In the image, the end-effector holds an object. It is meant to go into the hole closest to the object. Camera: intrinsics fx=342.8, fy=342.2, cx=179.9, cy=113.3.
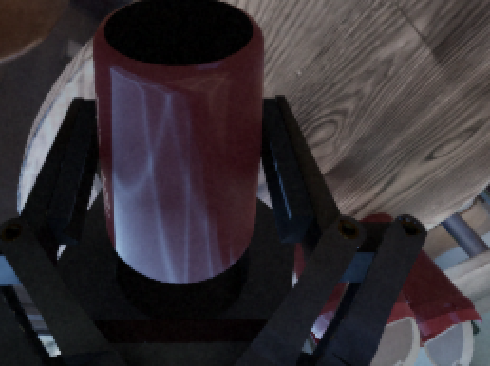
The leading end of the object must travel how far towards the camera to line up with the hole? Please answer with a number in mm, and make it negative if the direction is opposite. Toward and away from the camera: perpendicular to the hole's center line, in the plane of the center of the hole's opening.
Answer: 4.5
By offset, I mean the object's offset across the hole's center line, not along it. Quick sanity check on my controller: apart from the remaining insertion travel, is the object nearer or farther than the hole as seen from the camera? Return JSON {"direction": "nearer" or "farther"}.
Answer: {"direction": "farther"}
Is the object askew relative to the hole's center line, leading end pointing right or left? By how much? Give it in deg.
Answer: 3° right
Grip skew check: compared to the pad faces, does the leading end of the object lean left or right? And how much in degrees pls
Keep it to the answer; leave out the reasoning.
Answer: 0°
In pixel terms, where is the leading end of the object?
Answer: (180, 207)
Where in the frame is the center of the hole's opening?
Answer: (181, 249)
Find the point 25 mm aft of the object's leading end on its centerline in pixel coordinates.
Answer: (180, 180)
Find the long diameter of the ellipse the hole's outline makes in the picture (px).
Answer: 138
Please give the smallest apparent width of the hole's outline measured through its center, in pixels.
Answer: 131
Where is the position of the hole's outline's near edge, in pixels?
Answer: (175, 324)
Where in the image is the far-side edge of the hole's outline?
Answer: (186, 193)
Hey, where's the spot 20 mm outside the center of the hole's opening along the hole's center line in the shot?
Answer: (183, 232)
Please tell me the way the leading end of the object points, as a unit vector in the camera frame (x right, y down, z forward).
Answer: [0.01, 0.75, 0.66]
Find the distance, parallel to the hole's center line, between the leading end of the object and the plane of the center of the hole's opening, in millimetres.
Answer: 38.1 mm
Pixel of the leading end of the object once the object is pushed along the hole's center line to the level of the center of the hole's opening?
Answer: (177, 242)
